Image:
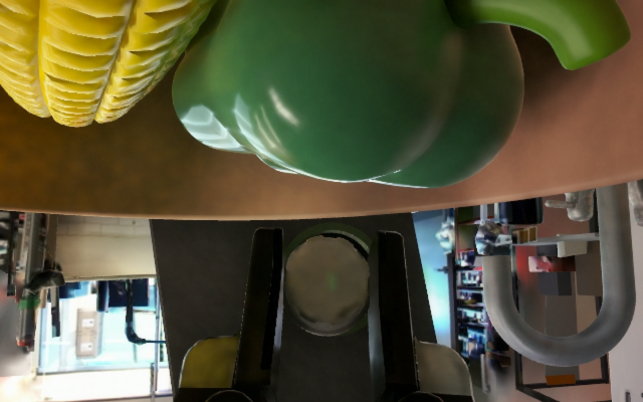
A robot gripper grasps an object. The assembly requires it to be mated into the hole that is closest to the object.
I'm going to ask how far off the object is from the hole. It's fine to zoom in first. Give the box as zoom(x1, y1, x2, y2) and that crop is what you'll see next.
zoom(230, 202, 430, 402)
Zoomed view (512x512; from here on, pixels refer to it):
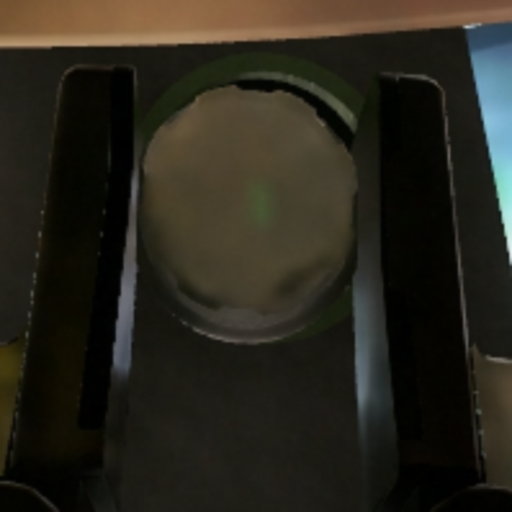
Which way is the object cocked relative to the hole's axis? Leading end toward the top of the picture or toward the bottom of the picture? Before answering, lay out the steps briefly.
Leading end at (246, 218)
20 mm back along its center line: (246, 206)
If it were straight, that would be at (248, 230)
The difference has a component of 23.8 px toward the top of the picture
At about 11.13 px/mm, that's 23.8 / 11.13 = 2.1 mm
Its rear end leans asin(2.1 / 20) = 6° that way, so its leading end points toward the bottom of the picture
=> Down
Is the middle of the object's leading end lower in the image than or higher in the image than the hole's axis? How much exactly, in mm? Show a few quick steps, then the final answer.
Leading end at (246, 218), hole at (263, 196)
Gap along the axis ≈ 9.1 mm
Pushed straight in, it lands at (245, 213)
Its miss has a component of 17.8 px toward the bottom of the picture
Scale that way ≈ 8.9 px/mm
Offset = 17.8 / 8.9 = 2.0 mm
=> Lower, 2.0 mm
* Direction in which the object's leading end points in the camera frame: [0.01, 0.22, 0.97]
